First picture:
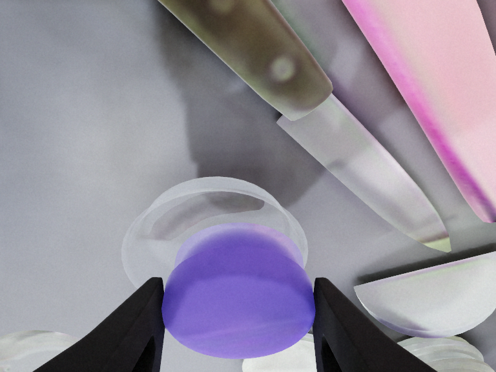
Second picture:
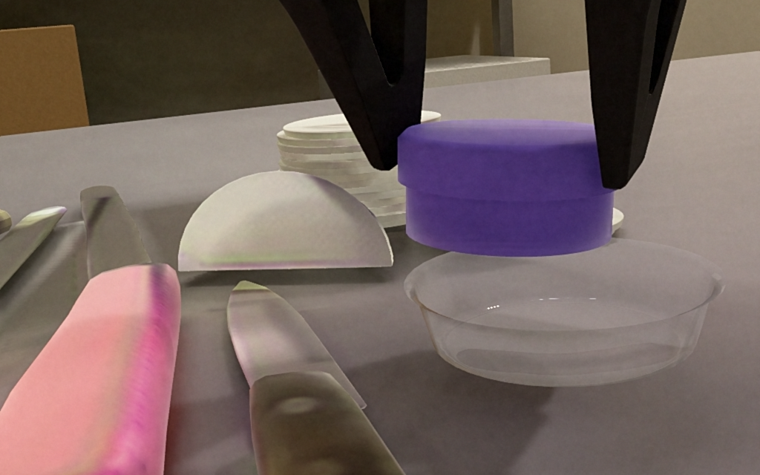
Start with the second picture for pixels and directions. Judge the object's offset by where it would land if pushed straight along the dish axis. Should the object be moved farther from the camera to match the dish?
Yes

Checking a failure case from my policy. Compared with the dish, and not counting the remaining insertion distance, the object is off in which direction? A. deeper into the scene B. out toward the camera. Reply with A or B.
B

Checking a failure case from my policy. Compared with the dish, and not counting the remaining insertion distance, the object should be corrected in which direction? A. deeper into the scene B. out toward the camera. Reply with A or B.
A

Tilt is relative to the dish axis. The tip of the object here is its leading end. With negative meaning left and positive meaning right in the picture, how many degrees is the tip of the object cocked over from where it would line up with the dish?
-3.8°

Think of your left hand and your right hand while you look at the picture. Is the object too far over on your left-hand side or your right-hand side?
It's too far over on the left-hand side.
